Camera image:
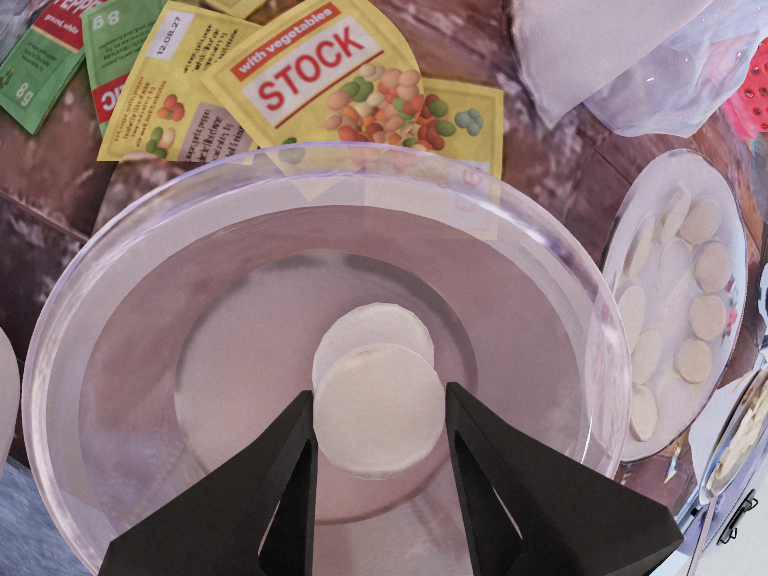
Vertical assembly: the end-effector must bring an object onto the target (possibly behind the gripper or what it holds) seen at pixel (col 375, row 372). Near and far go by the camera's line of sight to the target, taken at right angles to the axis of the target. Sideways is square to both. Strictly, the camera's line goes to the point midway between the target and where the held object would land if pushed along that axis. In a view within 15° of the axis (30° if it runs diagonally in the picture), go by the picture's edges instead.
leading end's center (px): (380, 413)
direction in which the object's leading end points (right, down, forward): [-0.22, -0.15, 0.96]
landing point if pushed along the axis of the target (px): (365, 380)
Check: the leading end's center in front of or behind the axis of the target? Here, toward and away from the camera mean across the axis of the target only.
behind
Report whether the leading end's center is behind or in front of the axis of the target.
behind
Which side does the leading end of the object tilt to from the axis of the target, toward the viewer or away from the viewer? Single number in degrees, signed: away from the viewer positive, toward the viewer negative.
1
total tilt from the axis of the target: 1°
